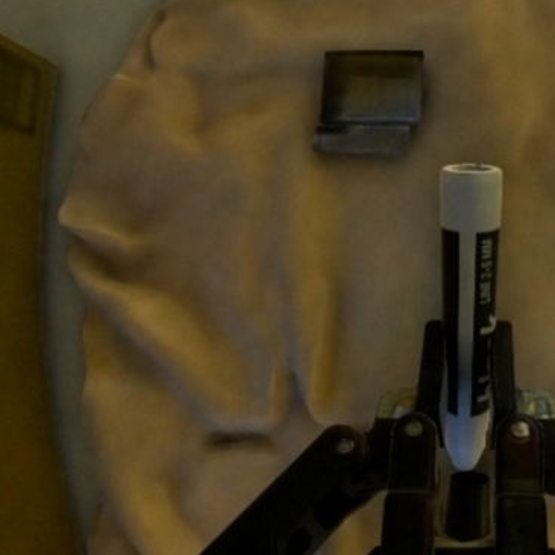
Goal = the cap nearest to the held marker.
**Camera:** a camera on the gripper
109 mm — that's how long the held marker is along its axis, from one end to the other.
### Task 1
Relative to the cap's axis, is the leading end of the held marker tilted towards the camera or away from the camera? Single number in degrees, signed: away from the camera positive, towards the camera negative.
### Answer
22

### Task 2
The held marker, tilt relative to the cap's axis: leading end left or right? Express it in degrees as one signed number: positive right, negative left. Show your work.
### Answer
Leading end at [464, 463]
50 mm back along its center line: [467, 349]
If it were straight, that would be at [471, 333]
The difference has a component of 2.7 px left
At about 2.9 px/mm, that's 2.7 / 2.9 = 0.9 mm
Its rear end leans asin(0.9 / 50) = 1° that way, so its leading end points right
=> 1

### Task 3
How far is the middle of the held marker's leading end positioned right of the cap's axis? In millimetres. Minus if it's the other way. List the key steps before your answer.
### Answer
Leading end at [464, 463], cap at [470, 478]
Gap along the axis ≈ 6.0 mm
Pushed straight in, it lands at [464, 477]
Its miss has a component of 6.1 px left
Scale that way ≈ 2.66 px/mm
Offset = 6.1 / 2.66 = 2.3 mm
=> -2.3

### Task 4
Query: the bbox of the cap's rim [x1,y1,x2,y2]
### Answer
[450, 471, 489, 485]
